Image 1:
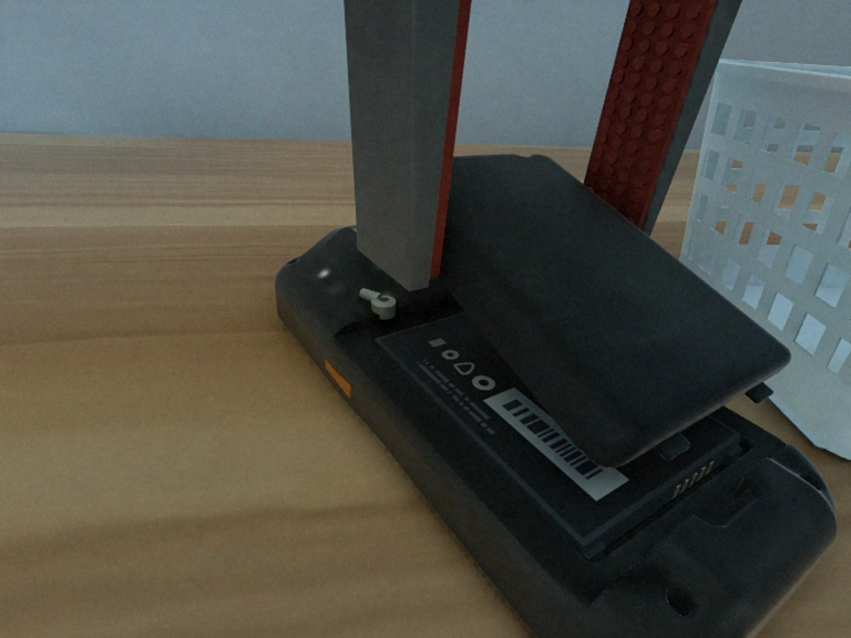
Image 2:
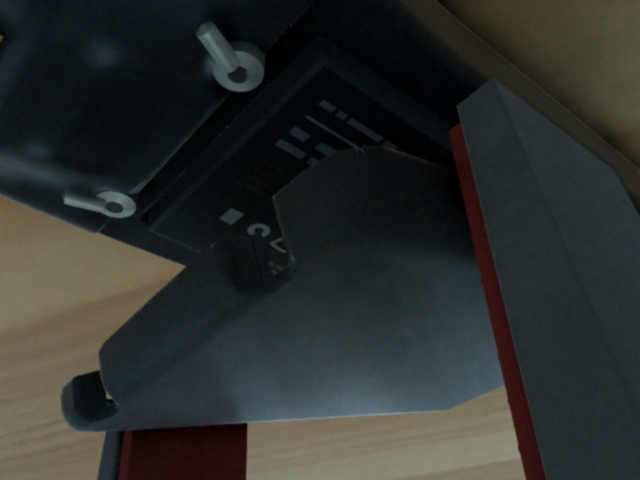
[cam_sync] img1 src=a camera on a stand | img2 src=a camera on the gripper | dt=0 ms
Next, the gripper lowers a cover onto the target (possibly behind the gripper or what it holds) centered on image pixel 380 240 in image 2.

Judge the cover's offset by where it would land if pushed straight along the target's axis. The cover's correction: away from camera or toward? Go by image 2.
Away from the camera.
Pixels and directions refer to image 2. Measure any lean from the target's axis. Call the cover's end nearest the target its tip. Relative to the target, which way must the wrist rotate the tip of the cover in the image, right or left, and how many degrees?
Right, 13 degrees
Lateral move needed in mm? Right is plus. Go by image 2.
-2.7 mm
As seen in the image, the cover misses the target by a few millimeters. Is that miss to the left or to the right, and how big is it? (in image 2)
To the right, 2.7 mm
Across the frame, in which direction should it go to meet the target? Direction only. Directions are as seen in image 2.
left
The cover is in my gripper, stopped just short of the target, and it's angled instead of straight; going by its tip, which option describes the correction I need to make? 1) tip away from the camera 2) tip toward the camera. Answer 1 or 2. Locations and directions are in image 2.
1
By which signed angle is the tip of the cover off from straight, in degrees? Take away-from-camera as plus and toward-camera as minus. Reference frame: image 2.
-11°
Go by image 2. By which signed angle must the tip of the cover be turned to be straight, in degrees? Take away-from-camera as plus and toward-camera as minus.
+11°
